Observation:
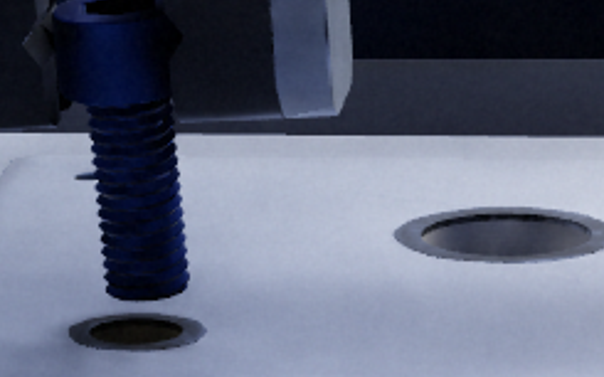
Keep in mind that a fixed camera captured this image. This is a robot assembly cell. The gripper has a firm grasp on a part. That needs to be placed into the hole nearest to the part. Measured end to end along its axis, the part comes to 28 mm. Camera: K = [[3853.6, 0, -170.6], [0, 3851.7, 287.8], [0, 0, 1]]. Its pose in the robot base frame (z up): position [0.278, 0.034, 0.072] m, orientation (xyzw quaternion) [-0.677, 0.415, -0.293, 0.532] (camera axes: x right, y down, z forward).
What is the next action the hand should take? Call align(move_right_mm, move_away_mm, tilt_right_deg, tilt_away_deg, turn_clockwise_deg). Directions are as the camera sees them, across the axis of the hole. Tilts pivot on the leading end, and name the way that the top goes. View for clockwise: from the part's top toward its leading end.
align(-1.2, -3.9, 4, 4, 0)
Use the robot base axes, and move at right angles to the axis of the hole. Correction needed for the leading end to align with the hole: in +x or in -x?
-x
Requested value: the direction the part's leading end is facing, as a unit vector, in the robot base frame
[0.10, -0.03, -0.99]
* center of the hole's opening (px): [136, 331]
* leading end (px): [148, 288]
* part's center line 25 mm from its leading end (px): [122, 35]
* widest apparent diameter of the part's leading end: 86 px
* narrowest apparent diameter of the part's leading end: 29 px
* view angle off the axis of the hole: 74 deg
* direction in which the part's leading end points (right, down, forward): [0.12, 0.94, 0.33]
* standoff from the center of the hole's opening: 0.003 m
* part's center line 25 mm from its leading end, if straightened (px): [141, 29]
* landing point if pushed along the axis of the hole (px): [149, 319]
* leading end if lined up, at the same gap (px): [135, 300]
